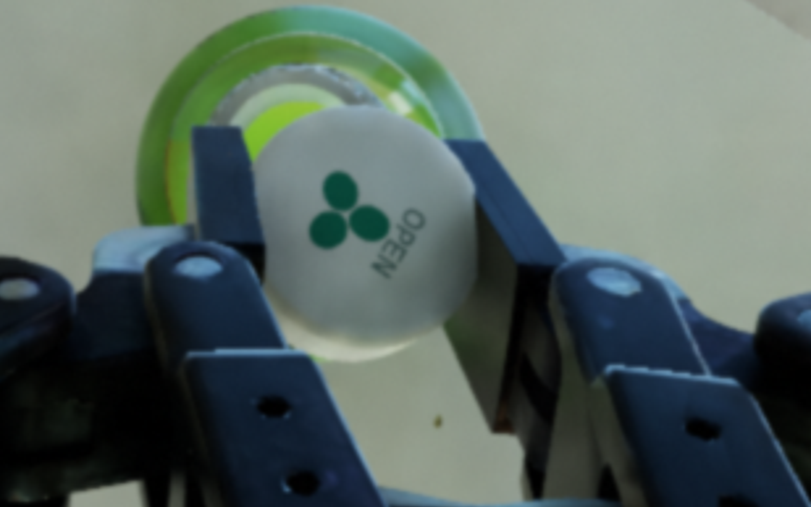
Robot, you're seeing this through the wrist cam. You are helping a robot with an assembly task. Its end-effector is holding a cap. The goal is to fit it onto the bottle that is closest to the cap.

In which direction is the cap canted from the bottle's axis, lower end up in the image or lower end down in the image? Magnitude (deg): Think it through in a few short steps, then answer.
Lower end at x=338, y=246
10 mm back along its center line: x=352, y=231
If it were straight, that would be at x=337, y=245
The difference has a component of 13.8 px up in the image
At about 8.07 px/mm, that's 13.8 / 8.07 = 1.7 mm
Its tail end leans asin(1.7 / 10) = 10° that way, so its lower end points down in the image
So: Down, 10 deg

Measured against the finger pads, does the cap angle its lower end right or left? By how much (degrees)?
0 deg

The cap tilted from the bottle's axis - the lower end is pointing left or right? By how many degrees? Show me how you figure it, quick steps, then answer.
Lower end at x=338, y=246
10 mm back along its center line: x=352, y=231
If it were straight, that would be at x=337, y=245
The difference has a component of 14.7 px right
At about 8.07 px/mm, that's 14.7 / 8.07 = 1.8 mm
Its tail end leans asin(1.8 / 10) = 10° that way, so its lower end points left
So: Left, 10 deg

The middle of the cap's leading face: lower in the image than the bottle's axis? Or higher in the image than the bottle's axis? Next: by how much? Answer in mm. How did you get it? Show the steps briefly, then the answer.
Lower end at x=338, y=246, bottle at x=295, y=154
Gap along the axis ≈ 7.1 mm
Pushed straight on, it lands at x=338, y=246
Its miss has a component of 92.1 px down in the image
Scale that way ≈ 7.18 px/mm
Offset = 92.1 / 7.18 = 12.8 mm
So: Lower, 12.8 mm

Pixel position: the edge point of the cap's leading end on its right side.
x=451, y=249

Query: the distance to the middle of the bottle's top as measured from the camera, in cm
17.8 cm
